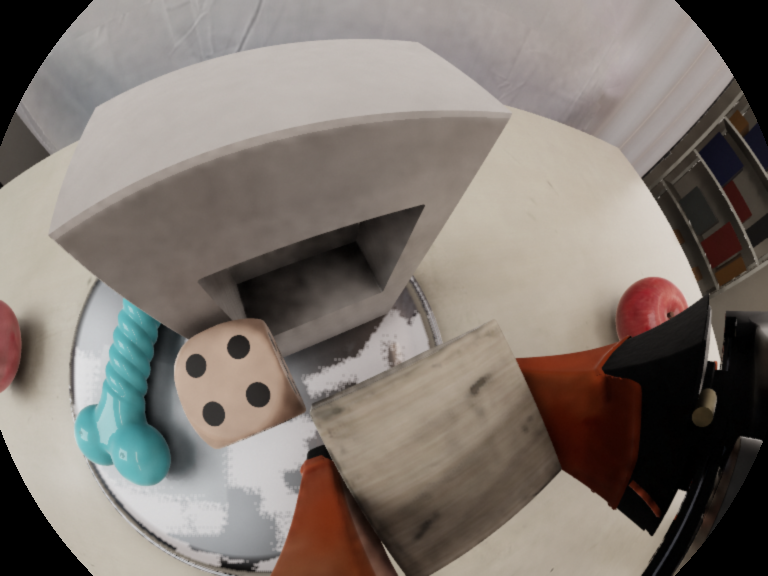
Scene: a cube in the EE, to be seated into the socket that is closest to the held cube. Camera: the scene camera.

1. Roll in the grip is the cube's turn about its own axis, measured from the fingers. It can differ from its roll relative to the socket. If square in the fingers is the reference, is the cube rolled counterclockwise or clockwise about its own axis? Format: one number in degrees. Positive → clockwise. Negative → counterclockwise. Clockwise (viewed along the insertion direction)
1

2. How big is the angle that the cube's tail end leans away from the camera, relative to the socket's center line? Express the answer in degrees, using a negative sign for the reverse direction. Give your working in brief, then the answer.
If it were straight, the cube would be seen about 89° from end-on
It's seen about 92° from end-on
Its tail end leans 92 - 89 = 3° away from the camera, so its leading end points towards the camera
Answer: 3

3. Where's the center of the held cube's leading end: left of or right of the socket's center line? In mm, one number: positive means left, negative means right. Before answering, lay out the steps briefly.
Leading end at (387, 371), socket at (319, 288)
Gap along the axis ≈ 28.0 mm
Pushed straight in, it lands at (345, 288)
Its miss has a component of 23.2 px right
Scale that way ≈ 3.42 px/mm
Offset = 23.2 / 3.42 = 6.8 mm
Answer: -6.8

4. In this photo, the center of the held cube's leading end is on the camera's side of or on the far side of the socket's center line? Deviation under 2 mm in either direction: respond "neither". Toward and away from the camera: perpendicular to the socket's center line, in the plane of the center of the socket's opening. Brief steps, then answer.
Leading end at (387, 371), socket at (319, 288)
Gap along the axis ≈ 28.0 mm
Pushed straight in, it lands at (345, 288)
Its miss has a component of 11.7 px away from the camera
Scale that way ≈ 1.22 px/mm
Offset = 11.7 / 1.22 = 9.6 mm
Answer: Far side
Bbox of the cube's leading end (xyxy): [308, 317, 496, 411]
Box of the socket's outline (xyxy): [196, 203, 426, 343]
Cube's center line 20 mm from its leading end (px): (417, 431)
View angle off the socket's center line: 68°
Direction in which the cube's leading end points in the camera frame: [-0.43, -0.87, 0.24]
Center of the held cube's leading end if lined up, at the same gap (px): (364, 382)
